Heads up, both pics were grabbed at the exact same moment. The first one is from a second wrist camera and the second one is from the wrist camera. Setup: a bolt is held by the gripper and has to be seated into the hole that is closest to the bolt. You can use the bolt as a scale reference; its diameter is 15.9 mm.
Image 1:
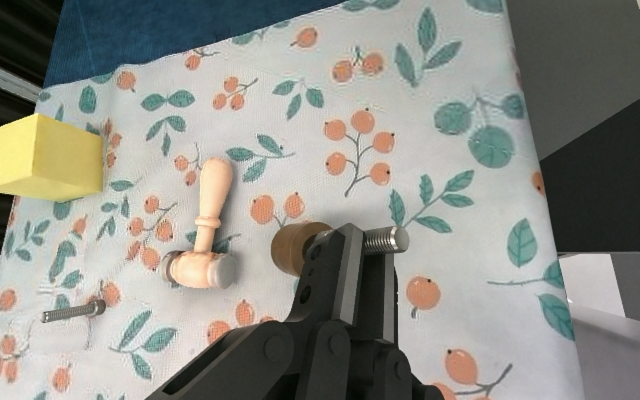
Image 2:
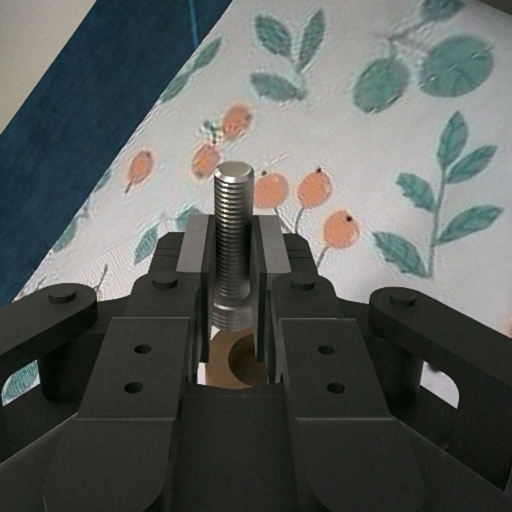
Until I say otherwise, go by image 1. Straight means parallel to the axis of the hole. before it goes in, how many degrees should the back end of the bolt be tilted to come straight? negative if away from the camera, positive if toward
+1.7°
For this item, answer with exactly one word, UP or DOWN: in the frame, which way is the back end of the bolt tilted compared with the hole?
UP
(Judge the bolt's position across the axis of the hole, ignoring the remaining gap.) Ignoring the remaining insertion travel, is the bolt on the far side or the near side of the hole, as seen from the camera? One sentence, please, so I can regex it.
It is on the near side.
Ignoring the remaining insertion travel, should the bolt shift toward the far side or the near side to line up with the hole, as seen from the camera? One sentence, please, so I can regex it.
It should shift toward the far side.
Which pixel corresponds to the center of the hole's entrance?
(317, 251)
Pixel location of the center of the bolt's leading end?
(325, 246)
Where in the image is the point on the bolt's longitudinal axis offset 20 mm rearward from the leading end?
(349, 244)
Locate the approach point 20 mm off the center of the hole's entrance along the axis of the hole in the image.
(335, 254)
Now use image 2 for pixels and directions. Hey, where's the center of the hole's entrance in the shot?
(260, 359)
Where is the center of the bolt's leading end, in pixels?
(232, 313)
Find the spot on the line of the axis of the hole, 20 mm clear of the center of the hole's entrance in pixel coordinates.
(263, 321)
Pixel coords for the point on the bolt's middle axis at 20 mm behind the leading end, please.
(233, 261)
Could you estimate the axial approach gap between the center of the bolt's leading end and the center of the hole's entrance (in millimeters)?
23.9
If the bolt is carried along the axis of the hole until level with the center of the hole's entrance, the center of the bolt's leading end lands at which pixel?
(230, 359)
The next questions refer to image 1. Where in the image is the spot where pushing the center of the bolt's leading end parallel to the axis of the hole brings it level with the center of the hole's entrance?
(305, 244)
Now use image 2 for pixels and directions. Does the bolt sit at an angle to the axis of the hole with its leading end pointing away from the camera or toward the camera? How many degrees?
6.4 degrees toward
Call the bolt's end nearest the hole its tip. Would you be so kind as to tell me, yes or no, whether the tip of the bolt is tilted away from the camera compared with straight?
No
